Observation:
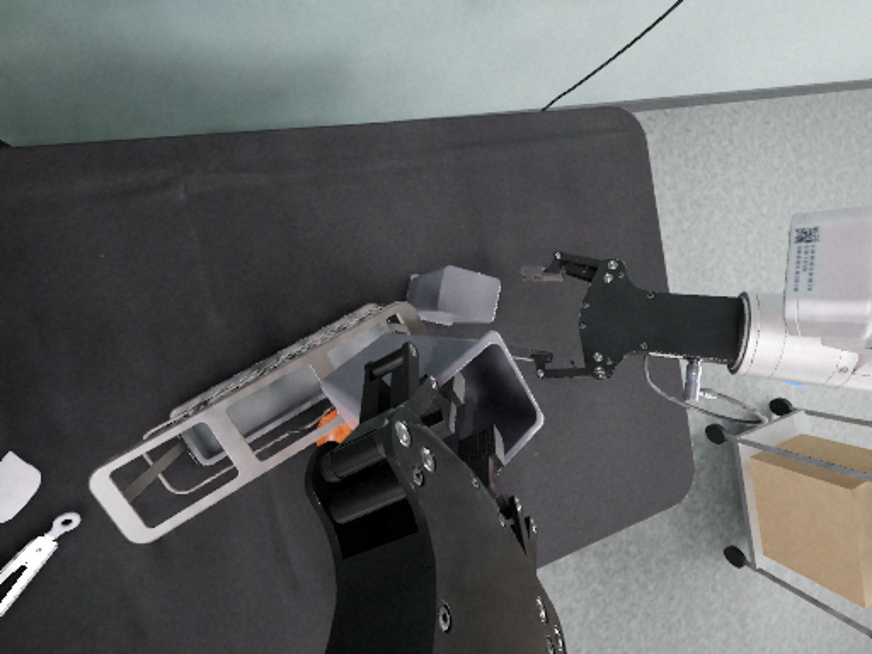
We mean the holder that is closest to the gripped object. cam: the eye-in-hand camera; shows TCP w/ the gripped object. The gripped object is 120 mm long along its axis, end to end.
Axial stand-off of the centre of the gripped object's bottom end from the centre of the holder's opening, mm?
Can't tell exactly when looking along the axis: roughly 29 to 59 mm. A side view would help.
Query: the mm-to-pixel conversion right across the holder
1.3
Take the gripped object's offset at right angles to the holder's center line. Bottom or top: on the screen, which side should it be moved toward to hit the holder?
top
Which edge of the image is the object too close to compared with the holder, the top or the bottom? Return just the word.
bottom
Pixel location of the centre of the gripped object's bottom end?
[372, 380]
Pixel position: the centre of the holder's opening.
[377, 357]
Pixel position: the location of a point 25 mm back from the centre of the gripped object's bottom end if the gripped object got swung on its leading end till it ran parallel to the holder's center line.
[378, 387]
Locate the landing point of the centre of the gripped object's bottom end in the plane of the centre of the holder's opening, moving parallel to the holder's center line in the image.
[366, 373]
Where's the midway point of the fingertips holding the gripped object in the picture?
[461, 414]
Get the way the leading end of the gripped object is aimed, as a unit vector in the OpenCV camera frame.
[-0.47, -0.03, 0.88]
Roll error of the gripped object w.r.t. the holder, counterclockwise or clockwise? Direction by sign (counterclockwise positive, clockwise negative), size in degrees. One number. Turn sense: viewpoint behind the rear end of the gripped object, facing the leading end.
+5
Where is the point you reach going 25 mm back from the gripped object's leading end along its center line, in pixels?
[385, 386]
